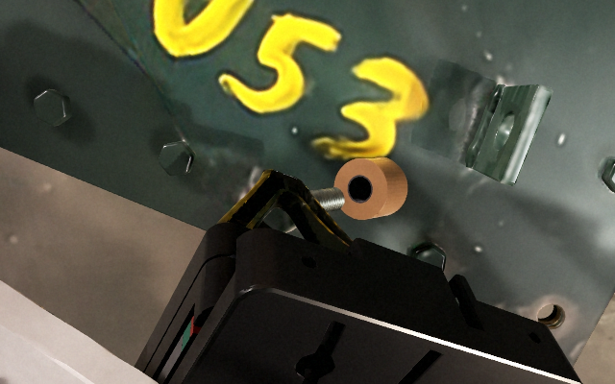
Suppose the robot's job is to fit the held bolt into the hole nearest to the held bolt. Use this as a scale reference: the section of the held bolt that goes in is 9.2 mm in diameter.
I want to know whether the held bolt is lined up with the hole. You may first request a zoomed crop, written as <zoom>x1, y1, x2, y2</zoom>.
<zoom>310, 150, 410, 250</zoom>
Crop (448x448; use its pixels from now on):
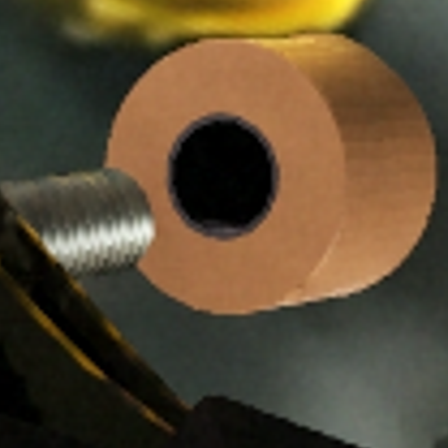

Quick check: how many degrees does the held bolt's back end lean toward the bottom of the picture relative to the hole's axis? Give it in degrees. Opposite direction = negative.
3

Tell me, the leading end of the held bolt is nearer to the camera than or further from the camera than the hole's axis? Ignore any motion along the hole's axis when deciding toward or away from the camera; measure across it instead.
Nearer

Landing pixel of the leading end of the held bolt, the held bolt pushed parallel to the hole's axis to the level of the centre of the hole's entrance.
(254, 205)

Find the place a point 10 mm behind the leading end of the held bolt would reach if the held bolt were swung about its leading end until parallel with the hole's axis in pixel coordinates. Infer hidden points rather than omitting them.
(55, 225)

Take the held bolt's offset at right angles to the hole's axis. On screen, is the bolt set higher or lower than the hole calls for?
lower

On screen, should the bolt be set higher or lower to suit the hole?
higher

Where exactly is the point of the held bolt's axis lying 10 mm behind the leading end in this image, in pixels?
(47, 231)

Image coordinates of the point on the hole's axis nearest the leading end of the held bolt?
(79, 187)

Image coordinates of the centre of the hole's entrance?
(221, 176)

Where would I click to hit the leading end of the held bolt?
(114, 219)

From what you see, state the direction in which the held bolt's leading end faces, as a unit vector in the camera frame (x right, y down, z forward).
[0.62, -0.09, 0.78]

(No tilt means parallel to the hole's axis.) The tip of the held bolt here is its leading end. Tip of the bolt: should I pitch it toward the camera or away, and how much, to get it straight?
Away, 5°
